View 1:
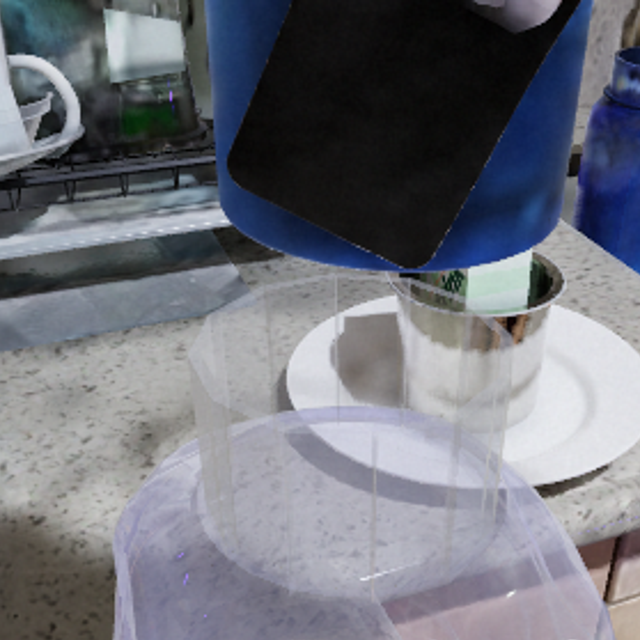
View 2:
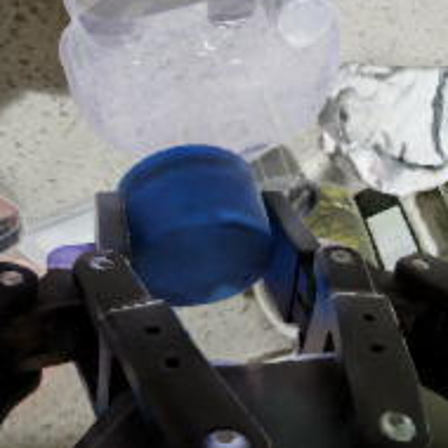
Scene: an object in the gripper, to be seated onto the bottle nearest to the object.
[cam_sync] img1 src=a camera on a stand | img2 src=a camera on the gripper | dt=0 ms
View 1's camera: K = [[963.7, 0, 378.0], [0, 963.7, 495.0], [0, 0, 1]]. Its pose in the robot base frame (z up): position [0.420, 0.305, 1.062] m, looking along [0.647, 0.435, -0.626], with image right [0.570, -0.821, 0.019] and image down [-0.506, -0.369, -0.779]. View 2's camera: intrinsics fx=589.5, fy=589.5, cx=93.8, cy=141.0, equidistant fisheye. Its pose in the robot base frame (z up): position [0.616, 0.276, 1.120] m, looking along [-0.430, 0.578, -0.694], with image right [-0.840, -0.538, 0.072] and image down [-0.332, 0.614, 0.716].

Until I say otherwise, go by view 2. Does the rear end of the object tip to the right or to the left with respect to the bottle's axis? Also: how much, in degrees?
Left, 1.1°
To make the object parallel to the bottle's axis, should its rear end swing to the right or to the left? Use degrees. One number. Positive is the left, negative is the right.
-1.1
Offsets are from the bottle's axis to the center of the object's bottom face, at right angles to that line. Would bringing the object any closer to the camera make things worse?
Yes
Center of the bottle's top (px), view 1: x=353, y=345
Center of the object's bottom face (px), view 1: x=390, y=207
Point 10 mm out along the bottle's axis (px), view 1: x=353, y=261
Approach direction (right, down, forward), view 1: [-0.02, 0.78, 0.63]
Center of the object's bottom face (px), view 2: x=184, y=192
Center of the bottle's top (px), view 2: x=248, y=176
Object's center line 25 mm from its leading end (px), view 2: x=198, y=264
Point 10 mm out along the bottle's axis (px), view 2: x=256, y=202
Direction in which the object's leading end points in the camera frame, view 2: [-0.05, -0.71, 0.70]
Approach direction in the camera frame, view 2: [-0.07, -0.72, 0.69]
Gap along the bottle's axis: 7.0 mm
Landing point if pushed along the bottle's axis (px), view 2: x=180, y=174
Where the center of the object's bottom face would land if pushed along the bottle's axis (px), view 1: x=388, y=260
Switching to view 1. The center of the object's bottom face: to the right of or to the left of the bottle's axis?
Right
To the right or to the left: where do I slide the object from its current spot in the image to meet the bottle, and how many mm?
To the left, 4.0 mm
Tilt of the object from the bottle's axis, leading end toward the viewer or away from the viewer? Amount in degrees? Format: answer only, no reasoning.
Toward, 1.3°
